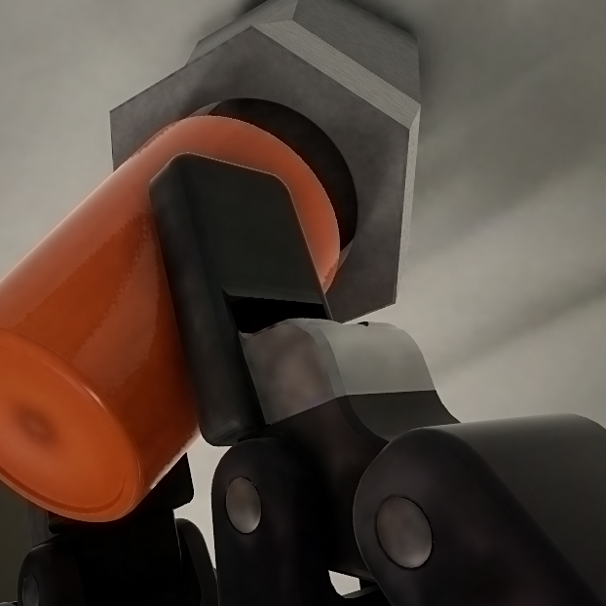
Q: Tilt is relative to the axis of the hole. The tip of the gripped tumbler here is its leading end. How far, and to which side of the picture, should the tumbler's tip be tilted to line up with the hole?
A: 9° to the left

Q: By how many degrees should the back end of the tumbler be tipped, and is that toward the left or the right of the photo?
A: 9°, toward the right.

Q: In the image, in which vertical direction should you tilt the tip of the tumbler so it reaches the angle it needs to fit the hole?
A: Down
